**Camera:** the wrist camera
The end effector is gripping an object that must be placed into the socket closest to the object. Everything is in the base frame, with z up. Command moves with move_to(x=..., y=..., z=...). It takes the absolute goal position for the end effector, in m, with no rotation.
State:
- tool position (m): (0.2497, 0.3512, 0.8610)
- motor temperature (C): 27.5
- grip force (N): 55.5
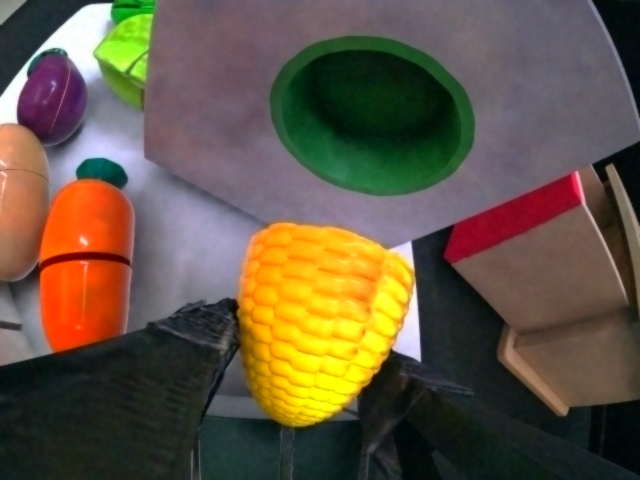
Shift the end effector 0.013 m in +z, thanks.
move_to(x=0.2497, y=0.3512, z=0.8740)
